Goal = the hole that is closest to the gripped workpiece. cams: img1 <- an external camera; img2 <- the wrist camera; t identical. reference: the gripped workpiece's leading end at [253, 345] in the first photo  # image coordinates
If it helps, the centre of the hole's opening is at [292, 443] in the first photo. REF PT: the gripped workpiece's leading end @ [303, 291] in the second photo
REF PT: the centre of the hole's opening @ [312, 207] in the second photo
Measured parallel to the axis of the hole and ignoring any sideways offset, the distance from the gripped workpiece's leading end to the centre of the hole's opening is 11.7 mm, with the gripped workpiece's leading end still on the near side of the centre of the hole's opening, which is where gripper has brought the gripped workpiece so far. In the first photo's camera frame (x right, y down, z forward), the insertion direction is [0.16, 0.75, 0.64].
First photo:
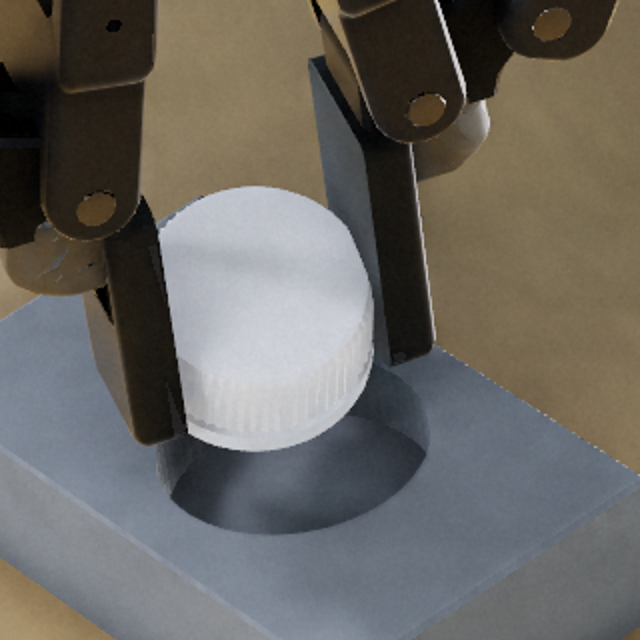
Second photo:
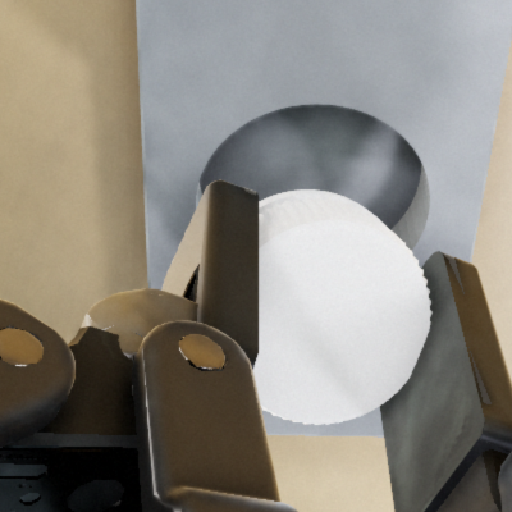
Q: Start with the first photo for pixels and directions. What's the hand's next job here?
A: Swing the gripped workpiece's back end 6° left and 24° away from the camera, pivoting on its leading end. Shift the gripped workpiece 2.8 mm right and 7.0 mm towards the camera. Then guide it straight in.
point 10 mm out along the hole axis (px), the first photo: [282, 385]
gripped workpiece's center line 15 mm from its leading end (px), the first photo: [255, 291]
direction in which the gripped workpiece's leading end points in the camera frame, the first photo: [0.01, 0.44, 0.90]
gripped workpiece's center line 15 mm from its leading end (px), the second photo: [324, 320]
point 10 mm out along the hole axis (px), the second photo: [315, 245]
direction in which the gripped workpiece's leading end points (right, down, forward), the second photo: [-0.15, -0.21, 0.97]
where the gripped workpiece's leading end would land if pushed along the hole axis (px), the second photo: [300, 245]
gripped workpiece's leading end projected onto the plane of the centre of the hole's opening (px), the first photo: [265, 414]
